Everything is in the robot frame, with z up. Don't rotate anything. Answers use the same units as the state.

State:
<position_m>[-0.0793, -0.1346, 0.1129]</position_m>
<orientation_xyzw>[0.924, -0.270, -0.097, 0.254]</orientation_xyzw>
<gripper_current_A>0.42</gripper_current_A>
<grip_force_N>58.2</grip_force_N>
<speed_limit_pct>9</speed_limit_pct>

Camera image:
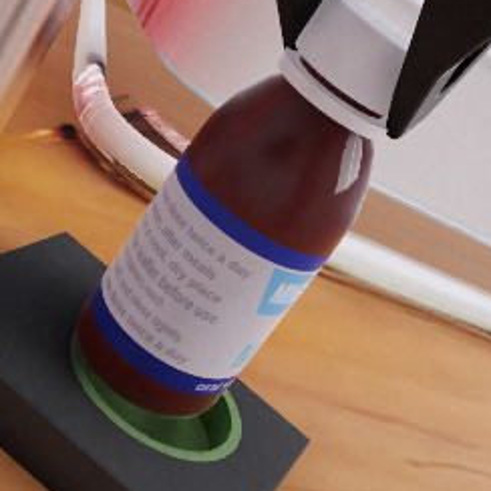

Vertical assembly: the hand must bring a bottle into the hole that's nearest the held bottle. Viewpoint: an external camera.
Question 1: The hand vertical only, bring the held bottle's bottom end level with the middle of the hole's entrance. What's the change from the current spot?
[0.0000, 0.0000, -0.0014]
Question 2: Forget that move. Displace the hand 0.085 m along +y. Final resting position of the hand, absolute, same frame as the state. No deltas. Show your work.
Now at [-0.0793, -0.1346, 0.1129]
Move by [0.0000, 0.0850, 0.0000]
x: -0.0793 + 0.0000 = -0.0793
y: -0.1346 + 0.0850 = -0.0496
z: 0.1129 + 0.0000 = 0.1129
Answer: [-0.0793, -0.0496, 0.1129]
